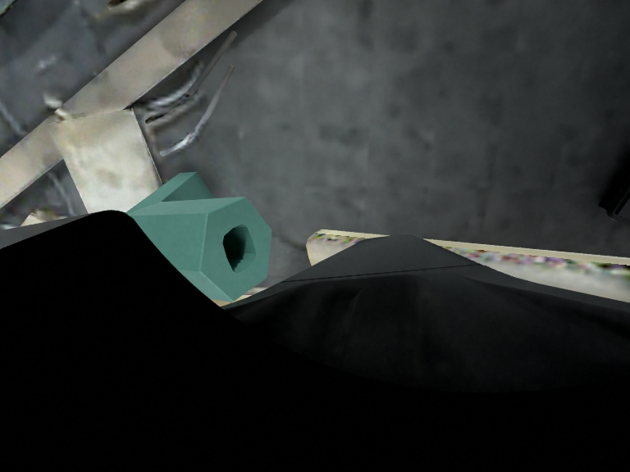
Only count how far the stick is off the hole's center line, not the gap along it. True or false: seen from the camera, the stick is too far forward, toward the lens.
False
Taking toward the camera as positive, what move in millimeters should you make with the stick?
8 mm
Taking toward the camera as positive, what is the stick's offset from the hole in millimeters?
-8 mm
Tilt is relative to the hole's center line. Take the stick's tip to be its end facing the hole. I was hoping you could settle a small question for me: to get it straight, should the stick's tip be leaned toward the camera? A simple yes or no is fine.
Yes
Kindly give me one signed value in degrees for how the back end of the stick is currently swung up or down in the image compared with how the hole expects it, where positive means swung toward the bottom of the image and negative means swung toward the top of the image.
+4°
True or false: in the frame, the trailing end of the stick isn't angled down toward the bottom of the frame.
False
